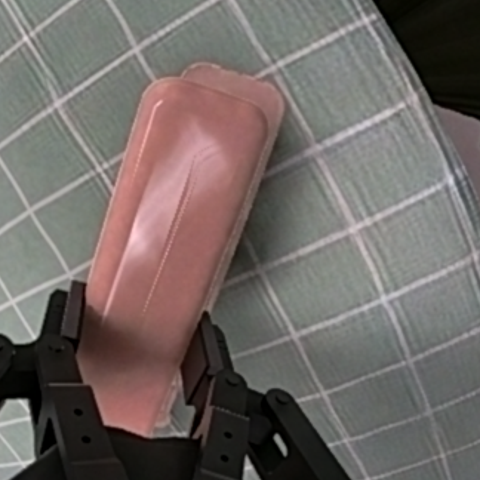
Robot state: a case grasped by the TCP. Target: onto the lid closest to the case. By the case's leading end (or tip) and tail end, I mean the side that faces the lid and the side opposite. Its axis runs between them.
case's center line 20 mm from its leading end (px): (135, 341)
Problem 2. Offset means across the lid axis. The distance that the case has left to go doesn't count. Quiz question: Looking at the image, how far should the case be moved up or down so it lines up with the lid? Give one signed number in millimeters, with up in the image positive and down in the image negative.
+3.8 mm
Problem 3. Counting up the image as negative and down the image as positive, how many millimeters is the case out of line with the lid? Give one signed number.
+3.8 mm
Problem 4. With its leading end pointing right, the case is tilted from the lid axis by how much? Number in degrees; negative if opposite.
-22
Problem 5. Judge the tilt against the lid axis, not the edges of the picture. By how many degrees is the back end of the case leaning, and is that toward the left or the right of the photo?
22°, toward the right.
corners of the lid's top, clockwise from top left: (186, 55), (296, 91), (165, 430), (89, 396)
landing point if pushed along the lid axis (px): (158, 281)
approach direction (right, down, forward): [0.27, -0.25, 0.93]
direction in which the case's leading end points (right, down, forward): [-0.12, -0.31, 0.94]
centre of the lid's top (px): (174, 275)
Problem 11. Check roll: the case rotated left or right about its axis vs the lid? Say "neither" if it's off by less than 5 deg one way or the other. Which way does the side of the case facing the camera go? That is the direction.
neither
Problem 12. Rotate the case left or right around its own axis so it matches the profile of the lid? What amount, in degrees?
left, 1 deg
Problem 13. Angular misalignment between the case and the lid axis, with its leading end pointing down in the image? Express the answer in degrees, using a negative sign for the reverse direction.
-3
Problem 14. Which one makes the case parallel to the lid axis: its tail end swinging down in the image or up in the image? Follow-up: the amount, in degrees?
up, 3 deg
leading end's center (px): (133, 314)
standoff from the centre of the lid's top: 34.9 mm
